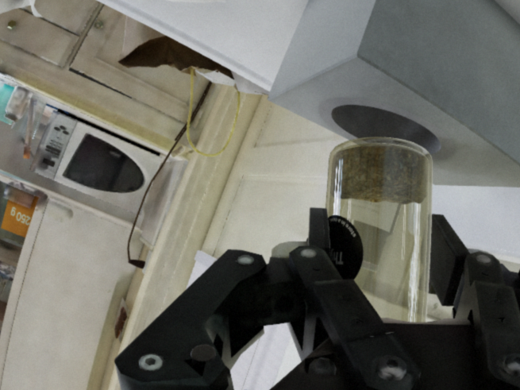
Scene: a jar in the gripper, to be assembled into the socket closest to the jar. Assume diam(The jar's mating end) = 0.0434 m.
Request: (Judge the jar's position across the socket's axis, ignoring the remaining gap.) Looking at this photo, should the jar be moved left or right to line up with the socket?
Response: It should be moved left.
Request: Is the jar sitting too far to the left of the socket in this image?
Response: No
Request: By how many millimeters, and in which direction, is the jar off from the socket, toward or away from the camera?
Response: 6 mm away from the camera
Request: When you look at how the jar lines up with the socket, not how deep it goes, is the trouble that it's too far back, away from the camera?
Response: Yes
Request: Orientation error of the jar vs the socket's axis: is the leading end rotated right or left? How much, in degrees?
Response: left, 15°
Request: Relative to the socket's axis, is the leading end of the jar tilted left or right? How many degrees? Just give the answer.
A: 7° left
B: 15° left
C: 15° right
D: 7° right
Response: B
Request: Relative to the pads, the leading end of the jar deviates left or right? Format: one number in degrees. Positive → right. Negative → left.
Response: +1
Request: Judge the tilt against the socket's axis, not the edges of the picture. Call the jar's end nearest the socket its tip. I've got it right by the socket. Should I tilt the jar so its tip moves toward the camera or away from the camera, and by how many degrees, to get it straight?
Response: Tip toward the camera, 2°
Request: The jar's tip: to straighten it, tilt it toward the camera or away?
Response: Toward, by 2°.
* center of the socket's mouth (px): (385, 131)
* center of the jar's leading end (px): (381, 150)
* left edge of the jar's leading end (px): (333, 147)
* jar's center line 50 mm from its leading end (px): (375, 271)
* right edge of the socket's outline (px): (439, 149)
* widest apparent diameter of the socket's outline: 114 px
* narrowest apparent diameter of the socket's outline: 37 px
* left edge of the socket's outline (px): (330, 114)
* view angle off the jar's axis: 73°
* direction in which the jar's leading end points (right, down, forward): [0.07, -0.98, 0.16]
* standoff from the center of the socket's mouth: 6 mm
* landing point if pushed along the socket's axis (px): (385, 136)
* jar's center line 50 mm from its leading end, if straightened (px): (343, 265)
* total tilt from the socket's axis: 15°
